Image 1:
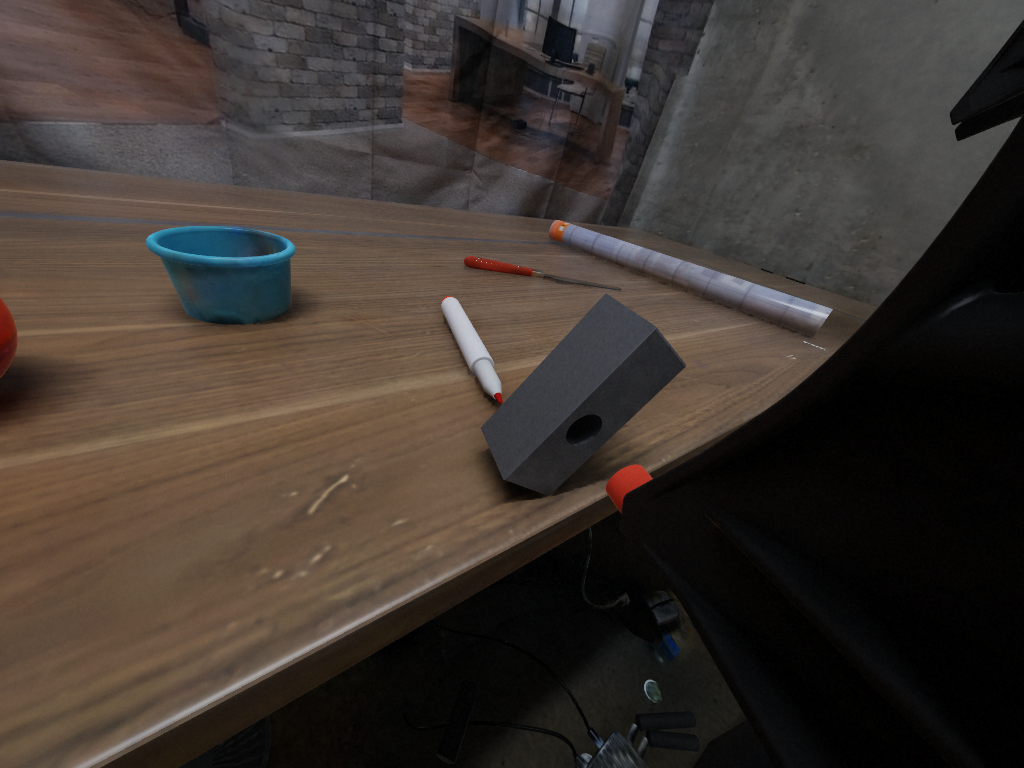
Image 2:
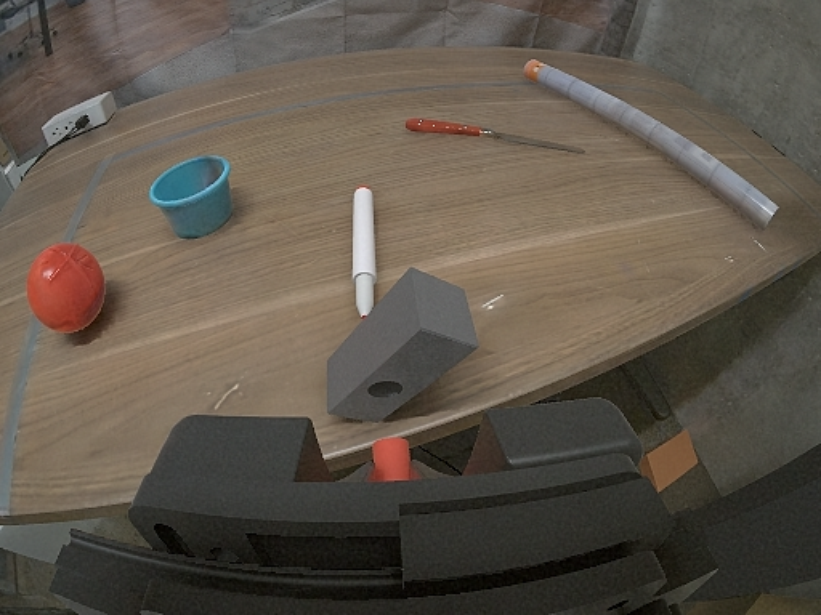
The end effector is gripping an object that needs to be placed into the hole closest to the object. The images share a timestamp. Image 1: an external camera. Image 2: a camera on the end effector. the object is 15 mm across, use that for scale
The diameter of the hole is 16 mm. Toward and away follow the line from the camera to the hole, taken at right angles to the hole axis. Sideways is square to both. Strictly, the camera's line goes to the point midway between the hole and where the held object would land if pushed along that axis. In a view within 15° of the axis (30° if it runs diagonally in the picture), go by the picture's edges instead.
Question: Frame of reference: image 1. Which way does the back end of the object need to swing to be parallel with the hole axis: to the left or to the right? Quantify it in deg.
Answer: Right, 1 degree
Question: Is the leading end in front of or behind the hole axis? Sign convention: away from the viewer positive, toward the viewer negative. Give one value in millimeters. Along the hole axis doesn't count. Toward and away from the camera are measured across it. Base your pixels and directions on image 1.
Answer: -0.6
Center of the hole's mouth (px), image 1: [584, 430]
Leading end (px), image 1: [624, 479]
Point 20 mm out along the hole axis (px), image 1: [612, 467]
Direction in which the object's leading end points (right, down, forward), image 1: [-0.34, -0.57, 0.75]
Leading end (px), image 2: [390, 443]
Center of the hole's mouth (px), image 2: [385, 389]
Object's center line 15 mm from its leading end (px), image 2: [393, 477]
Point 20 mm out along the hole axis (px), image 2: [388, 430]
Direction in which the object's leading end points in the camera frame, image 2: [-0.10, -0.77, 0.63]
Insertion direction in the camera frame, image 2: [-0.11, -0.77, 0.63]
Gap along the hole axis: 26.4 mm
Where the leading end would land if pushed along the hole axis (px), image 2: [385, 388]
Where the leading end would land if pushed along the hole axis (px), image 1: [584, 428]
